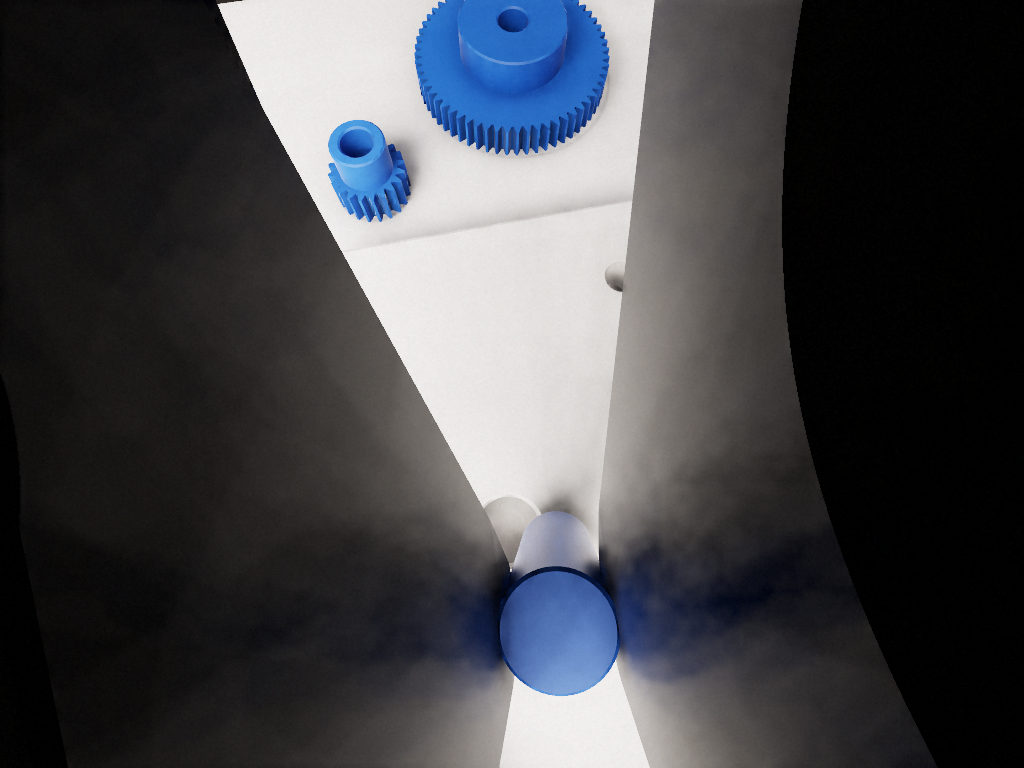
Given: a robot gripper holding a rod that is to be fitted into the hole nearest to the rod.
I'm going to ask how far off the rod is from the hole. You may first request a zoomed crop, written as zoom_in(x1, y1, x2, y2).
zoom_in(420, 440, 660, 680)
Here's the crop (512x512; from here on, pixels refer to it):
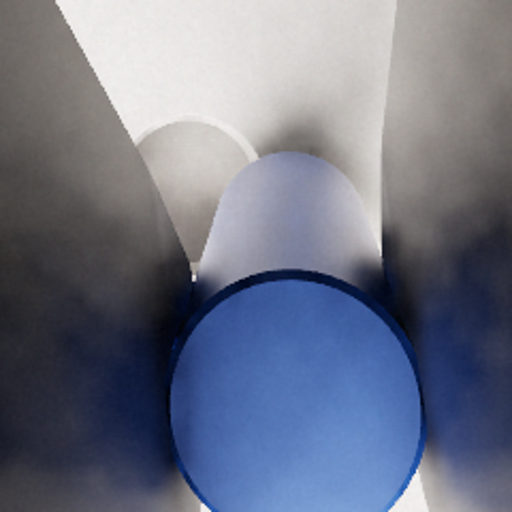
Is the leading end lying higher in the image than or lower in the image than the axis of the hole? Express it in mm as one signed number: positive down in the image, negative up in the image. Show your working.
Leading end at x=291, y=228, hole at x=190, y=193
Gap along the axis ≈ 3.6 mm
Pushed straight in, it lands at x=287, y=226
Its miss has a component of 32.3 px down in the image
Scale that way ≈ 9.49 px/mm
Offset = 32.3 / 9.49 = 3.4 mm
So: 3.4
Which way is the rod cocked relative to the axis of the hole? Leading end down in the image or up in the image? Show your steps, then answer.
Leading end at x=291, y=228
30 mm back along its center line: x=292, y=312
If it were straight, that would be at x=331, y=251
The difference has a component of 61.1 px down in the image
At about 13.47 px/mm, that's 61.1 / 13.47 = 4.5 mm
Its rear end leans asin(4.5 / 30) = 9° that way, so its leading end points up in the image
So: Up
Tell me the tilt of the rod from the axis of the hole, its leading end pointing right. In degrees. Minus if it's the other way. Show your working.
Leading end at x=291, y=228
30 mm back along its center line: x=292, y=312
If it were straight, that would be at x=331, y=251
The difference has a component of 39.9 px left
At about 12.63 px/mm, that's 39.9 / 12.63 = 3.2 mm
Its rear end leans asin(3.2 / 30) = 6° that way, so its leading end points right
So: 6
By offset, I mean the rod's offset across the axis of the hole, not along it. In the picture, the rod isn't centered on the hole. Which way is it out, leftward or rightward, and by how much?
Rightward, 10.7 mm
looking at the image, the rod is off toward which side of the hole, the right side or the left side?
the right side
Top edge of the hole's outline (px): x=190, y=115
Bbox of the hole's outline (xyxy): [114, 115, 266, 274]
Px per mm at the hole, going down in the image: 9.4
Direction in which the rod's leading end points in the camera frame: [0.08, 0.10, 0.99]
